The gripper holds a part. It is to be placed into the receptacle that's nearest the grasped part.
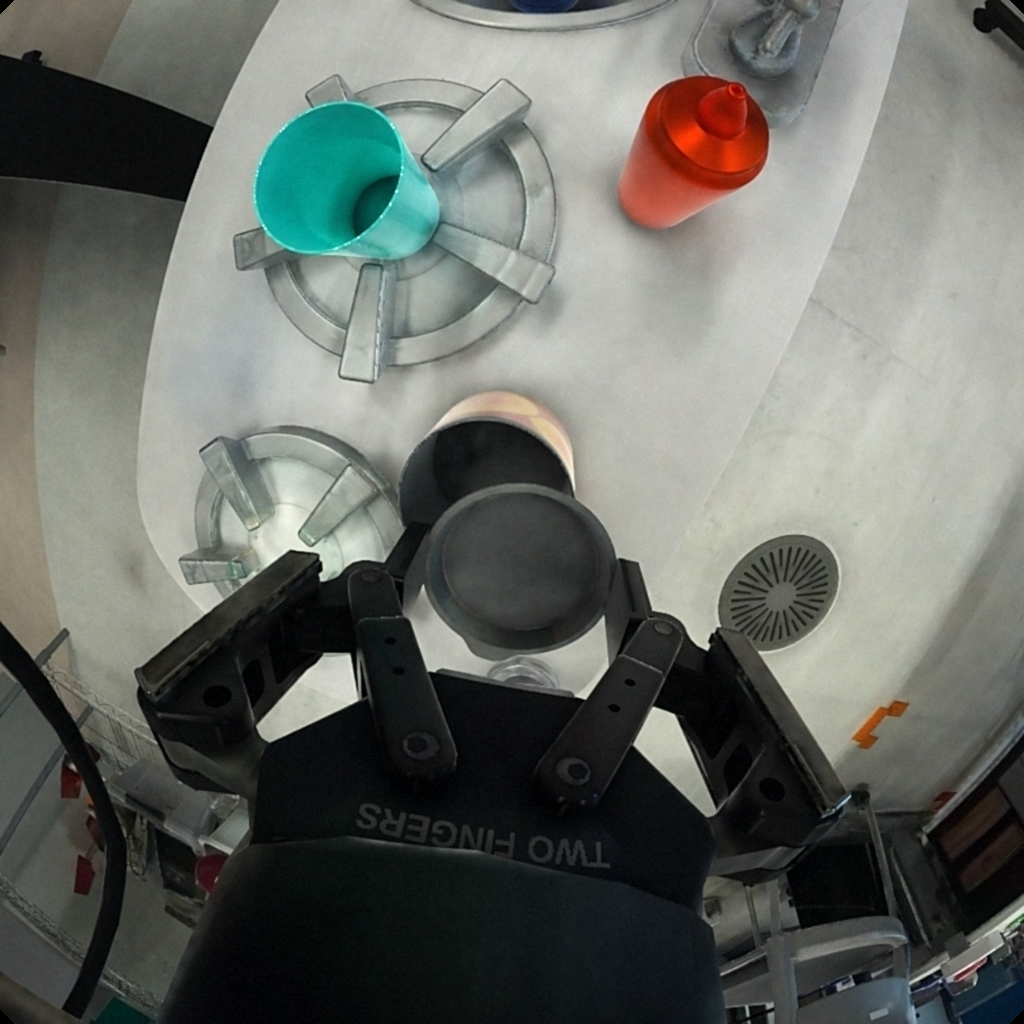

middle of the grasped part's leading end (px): x=520, y=564
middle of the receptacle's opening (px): x=484, y=506
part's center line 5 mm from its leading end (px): x=519, y=572
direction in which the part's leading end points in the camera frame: [0.06, -0.38, 0.92]
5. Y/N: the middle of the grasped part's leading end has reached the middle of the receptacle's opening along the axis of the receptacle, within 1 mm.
no
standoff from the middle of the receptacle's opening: 5.7 mm
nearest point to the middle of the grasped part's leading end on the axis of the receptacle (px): x=482, y=512
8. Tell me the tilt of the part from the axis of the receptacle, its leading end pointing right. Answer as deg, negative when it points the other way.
-0.9
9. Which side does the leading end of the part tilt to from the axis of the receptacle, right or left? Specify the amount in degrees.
left, 0.9 deg
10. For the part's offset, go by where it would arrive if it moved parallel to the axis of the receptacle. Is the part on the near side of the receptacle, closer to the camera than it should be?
No
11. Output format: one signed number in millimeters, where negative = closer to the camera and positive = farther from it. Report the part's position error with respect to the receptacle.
16.2
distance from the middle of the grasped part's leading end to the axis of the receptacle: 23.0 mm
